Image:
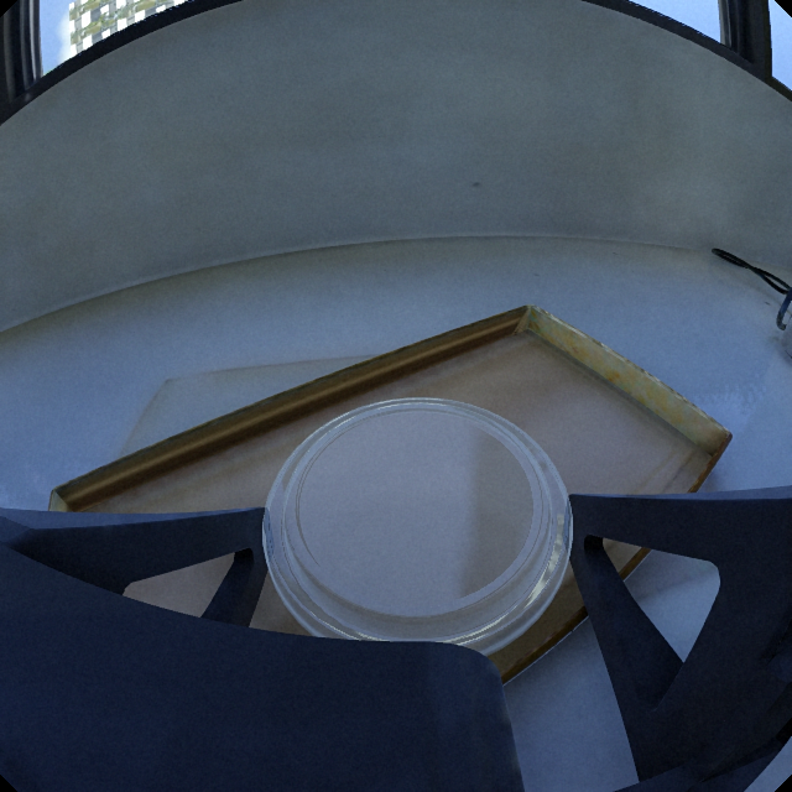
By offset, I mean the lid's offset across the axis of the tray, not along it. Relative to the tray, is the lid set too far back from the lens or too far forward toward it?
Too far forward toward the lens, 15.2 mm.
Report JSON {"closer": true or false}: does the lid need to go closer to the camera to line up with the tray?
{"closer": false}
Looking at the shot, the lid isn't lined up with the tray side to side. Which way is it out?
Right
